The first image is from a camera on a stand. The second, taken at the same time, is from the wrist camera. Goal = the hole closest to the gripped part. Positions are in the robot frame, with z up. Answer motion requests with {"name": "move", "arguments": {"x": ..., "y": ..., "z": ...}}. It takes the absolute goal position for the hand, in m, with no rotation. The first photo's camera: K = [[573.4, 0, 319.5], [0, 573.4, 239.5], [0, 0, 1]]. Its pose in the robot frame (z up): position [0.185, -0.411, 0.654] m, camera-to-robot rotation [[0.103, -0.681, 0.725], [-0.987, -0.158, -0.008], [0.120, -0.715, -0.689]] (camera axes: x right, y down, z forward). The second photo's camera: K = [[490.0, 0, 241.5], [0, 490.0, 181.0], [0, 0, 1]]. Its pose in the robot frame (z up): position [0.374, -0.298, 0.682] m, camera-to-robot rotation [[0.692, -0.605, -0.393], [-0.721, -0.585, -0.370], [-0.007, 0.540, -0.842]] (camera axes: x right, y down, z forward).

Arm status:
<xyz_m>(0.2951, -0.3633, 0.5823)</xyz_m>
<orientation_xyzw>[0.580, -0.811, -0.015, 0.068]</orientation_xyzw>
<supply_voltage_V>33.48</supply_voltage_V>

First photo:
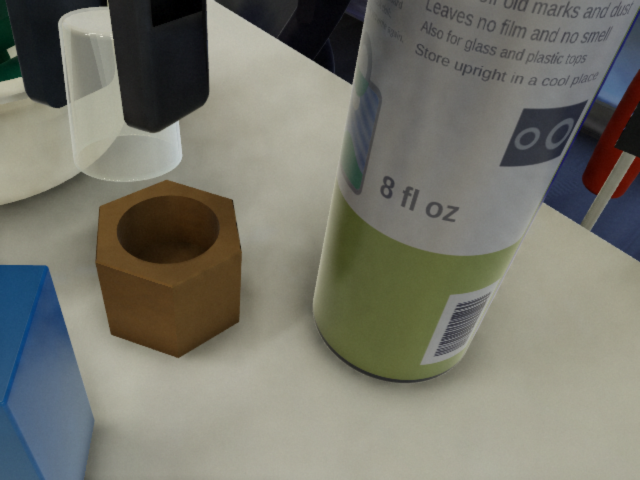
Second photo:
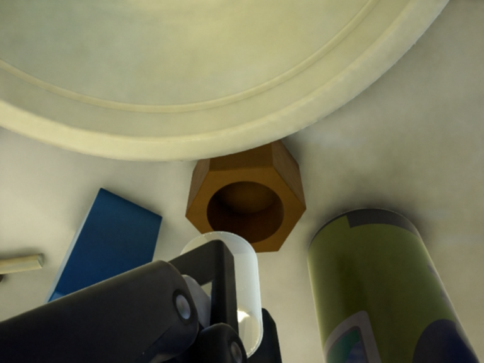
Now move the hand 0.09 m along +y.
{"name": "move", "arguments": {"x": 0.2951, "y": -0.2733, "z": 0.5823}}
